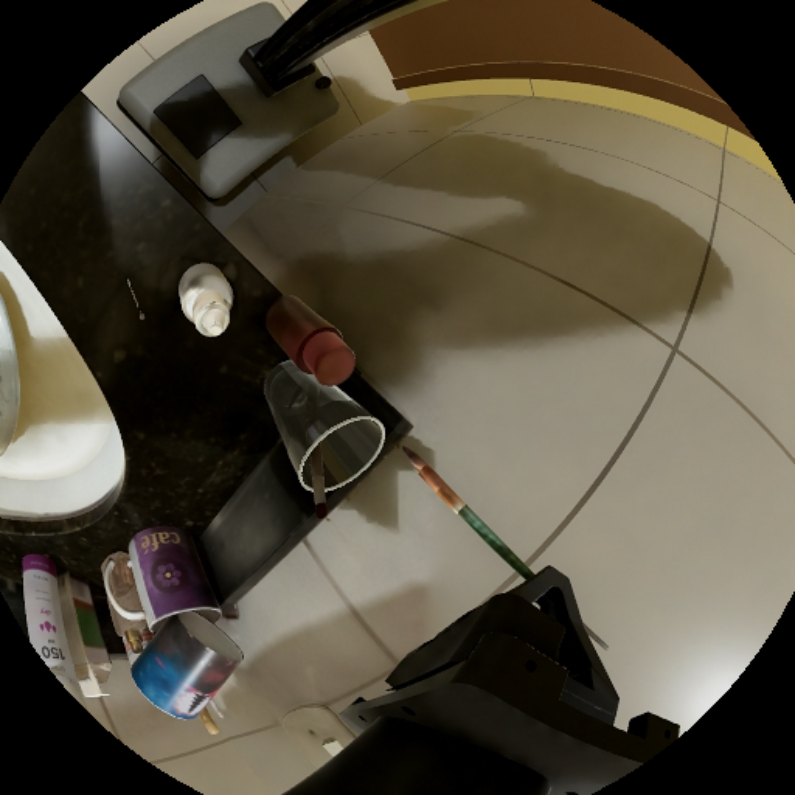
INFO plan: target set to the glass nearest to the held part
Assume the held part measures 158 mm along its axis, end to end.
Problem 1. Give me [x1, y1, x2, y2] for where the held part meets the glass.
[240, 270, 530, 560]
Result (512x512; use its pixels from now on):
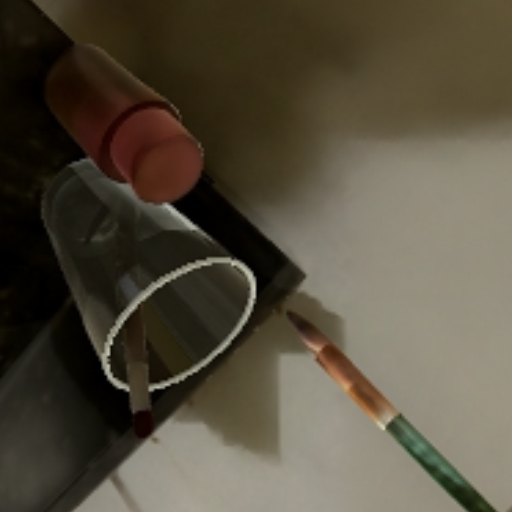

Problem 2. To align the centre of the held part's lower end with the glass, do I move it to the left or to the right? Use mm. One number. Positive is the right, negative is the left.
-32

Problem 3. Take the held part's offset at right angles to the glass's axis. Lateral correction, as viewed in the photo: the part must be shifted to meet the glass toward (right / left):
Left

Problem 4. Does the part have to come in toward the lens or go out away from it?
out

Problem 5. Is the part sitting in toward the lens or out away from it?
in

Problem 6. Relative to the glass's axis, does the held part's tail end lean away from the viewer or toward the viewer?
Toward

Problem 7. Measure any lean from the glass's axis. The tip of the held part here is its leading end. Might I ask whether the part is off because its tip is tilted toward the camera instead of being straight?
No

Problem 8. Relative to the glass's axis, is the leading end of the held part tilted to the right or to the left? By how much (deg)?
Right, 1 degree

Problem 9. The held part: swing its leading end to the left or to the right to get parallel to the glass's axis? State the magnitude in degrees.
Left, 1 degree

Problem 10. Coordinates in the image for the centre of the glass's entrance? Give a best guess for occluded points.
[184, 330]

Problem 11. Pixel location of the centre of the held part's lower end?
[289, 312]

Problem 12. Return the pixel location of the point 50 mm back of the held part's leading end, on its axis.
[392, 418]

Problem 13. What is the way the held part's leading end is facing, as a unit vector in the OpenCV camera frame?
[-0.58, -0.53, 0.62]

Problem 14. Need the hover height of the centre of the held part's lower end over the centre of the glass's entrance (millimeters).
29 mm

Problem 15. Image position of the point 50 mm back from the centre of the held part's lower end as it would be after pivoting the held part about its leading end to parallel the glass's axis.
[396, 418]

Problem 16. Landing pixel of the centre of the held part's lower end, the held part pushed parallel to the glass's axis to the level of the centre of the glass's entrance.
[237, 259]
